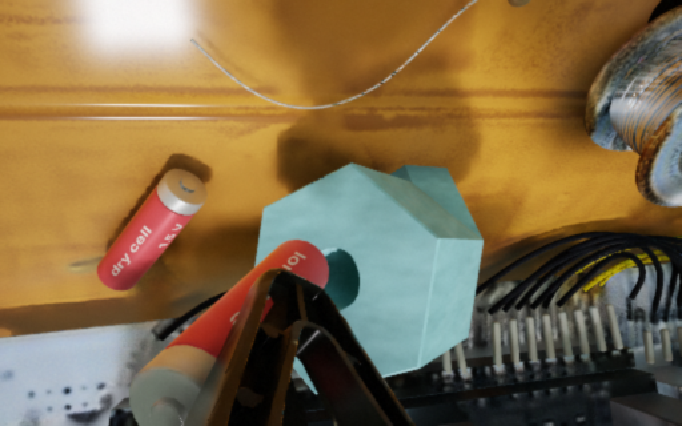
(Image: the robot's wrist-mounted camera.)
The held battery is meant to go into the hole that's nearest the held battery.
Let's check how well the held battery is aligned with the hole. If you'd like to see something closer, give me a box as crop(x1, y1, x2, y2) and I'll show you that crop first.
crop(10, 26, 410, 426)
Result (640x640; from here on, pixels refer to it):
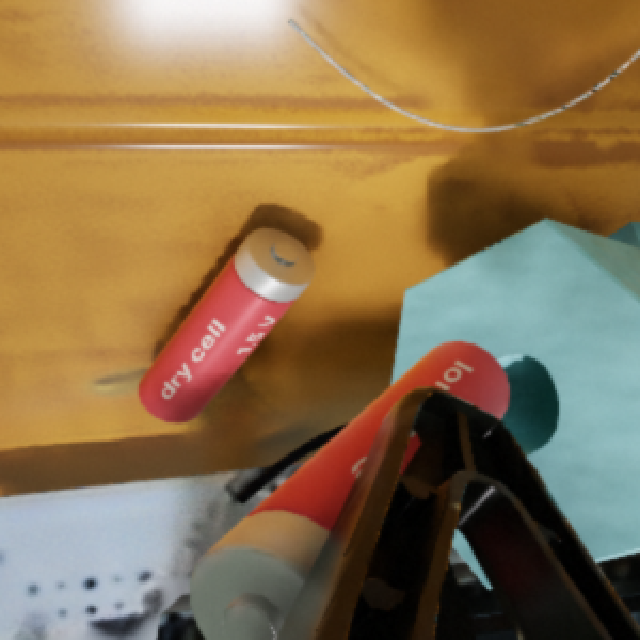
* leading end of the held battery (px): x=465, y=384
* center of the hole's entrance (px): x=514, y=404
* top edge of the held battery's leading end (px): x=454, y=338
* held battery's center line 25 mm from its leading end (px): x=390, y=469
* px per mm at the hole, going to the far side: 5.4
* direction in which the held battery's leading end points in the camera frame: [0.27, -0.29, 0.92]
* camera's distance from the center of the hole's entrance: 12.0 cm
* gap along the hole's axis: 12 mm
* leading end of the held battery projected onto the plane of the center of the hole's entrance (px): x=508, y=381
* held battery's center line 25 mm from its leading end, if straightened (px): x=343, y=392
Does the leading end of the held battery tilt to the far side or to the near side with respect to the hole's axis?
far side
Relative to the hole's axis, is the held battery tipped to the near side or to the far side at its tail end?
near side
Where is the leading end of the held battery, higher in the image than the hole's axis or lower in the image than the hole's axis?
higher
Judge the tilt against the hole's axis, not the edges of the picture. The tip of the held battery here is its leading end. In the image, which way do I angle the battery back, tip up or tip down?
Tip down
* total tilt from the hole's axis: 24.4°
